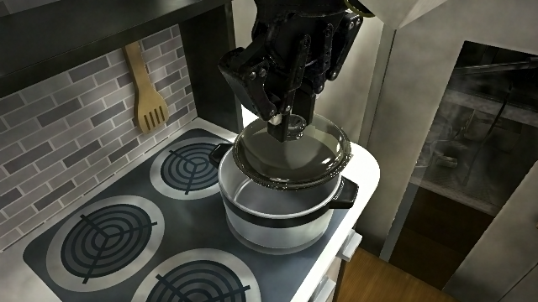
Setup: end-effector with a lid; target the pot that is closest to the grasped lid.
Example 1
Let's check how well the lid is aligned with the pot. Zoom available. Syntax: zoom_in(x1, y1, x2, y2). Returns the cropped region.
zoom_in(130, 30, 400, 300)
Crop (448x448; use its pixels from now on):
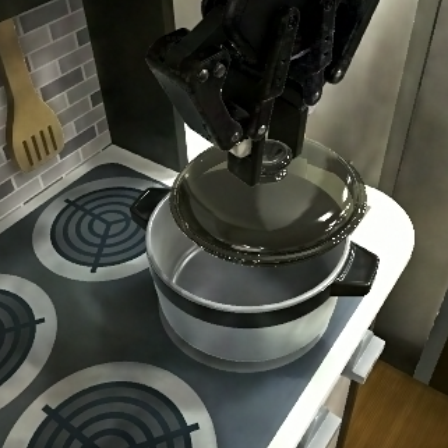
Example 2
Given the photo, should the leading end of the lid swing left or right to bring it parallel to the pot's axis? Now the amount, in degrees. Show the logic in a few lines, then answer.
Leading end at x=267, y=202
30 mm back along its center line: x=266, y=163
If it were straight, that would be at x=267, y=164
The difference has a component of 1.8 px left
At about 1.71 px/mm, that's 1.8 / 1.71 = 1.1 mm
Its rear end leans asin(1.1 / 30) = 2° that way, so its leading end points right
Final answer: 2 degrees left
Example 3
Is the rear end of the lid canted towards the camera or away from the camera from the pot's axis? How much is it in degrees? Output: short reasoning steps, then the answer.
Leading end at x=267, y=202
30 mm back along its center line: x=266, y=163
If it were straight, that would be at x=267, y=164
The difference has a component of 0.7 px away from the camera
At about 1.04 px/mm, that's 0.7 / 1.04 = 0.7 mm
Its rear end leans asin(0.7 / 30) = 1° that way, so its leading end points towards the camera
Final answer: 1 degree away
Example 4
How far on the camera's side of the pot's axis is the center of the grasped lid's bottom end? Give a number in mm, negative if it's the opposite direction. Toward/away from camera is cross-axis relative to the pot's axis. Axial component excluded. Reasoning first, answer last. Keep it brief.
Leading end at x=267, y=202, pot at x=247, y=227
Gap along the axis ≈ 7.7 mm
Pushed straight in, it lands at x=266, y=211
Its miss has a component of 16.2 px away from the camera
Scale that way ≈ 1.1 px/mm
Offset = 16.2 / 1.1 = 14.7 mm
Final answer: -14.7
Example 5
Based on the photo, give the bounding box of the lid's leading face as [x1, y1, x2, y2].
[178, 152, 357, 267]
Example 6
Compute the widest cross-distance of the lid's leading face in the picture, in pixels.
179
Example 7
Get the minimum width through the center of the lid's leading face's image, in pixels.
115
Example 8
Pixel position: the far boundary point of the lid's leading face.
x=266, y=152
